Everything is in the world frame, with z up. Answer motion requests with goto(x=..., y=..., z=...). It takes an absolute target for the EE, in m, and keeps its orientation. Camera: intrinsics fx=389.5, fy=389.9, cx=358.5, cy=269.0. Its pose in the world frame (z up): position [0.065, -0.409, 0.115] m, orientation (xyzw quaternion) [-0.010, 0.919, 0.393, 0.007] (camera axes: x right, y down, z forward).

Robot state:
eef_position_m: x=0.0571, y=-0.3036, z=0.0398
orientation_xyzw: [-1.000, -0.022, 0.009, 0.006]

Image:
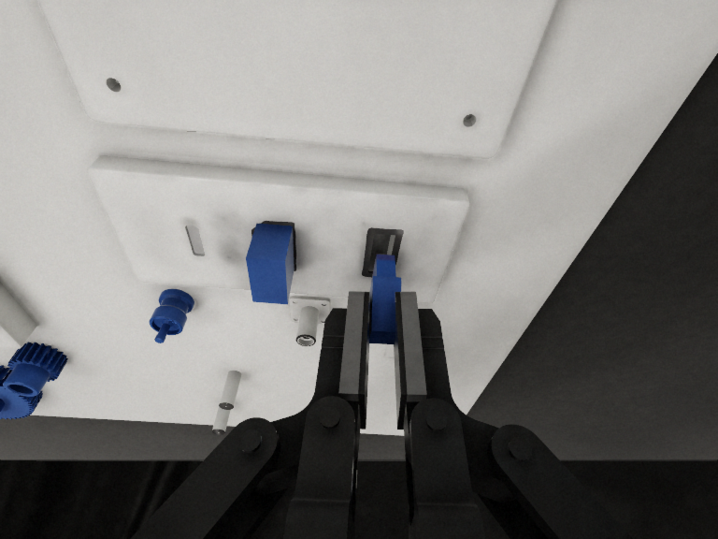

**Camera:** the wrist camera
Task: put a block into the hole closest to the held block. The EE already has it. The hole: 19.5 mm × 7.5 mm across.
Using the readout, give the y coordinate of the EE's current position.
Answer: -0.3036 m

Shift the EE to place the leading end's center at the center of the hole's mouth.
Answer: goto(x=0.0577, y=-0.3094, z=0.0381)

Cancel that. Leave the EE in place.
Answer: goto(x=0.0571, y=-0.3036, z=0.0398)
